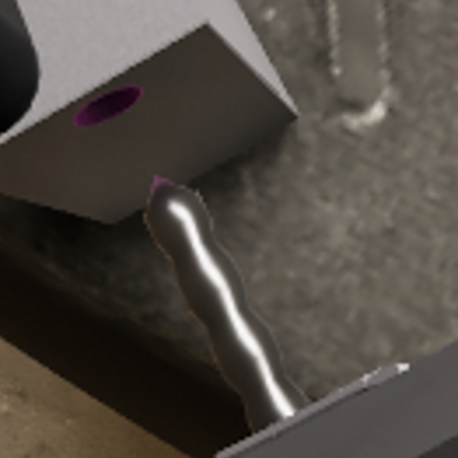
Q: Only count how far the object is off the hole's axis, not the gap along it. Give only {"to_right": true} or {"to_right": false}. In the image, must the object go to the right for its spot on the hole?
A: {"to_right": false}
